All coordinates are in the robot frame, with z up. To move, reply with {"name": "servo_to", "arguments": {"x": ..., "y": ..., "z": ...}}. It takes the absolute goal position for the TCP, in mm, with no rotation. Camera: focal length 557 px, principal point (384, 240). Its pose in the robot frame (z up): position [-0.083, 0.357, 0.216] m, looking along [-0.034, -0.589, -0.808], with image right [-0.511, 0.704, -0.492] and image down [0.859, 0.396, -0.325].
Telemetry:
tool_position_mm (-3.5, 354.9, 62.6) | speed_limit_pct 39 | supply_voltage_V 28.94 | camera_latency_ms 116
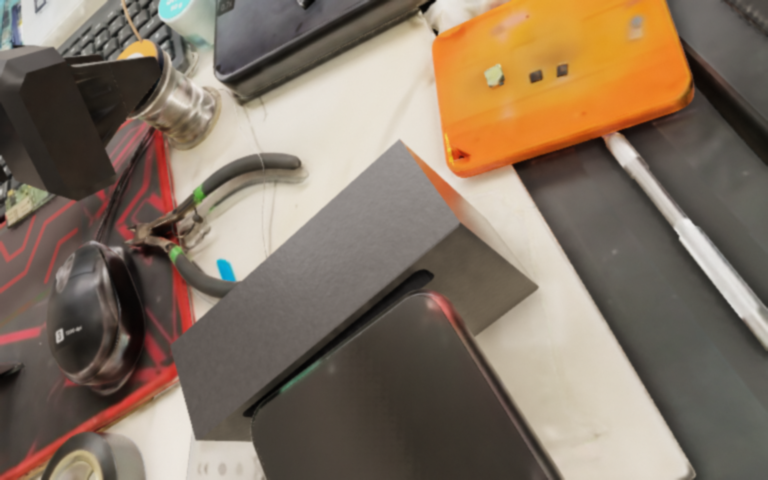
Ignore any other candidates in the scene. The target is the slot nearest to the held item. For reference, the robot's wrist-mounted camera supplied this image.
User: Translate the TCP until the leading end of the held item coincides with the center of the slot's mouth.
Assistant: {"name": "servo_to", "arguments": {"x": -2.9, "y": 352.1, "z": 59.6}}
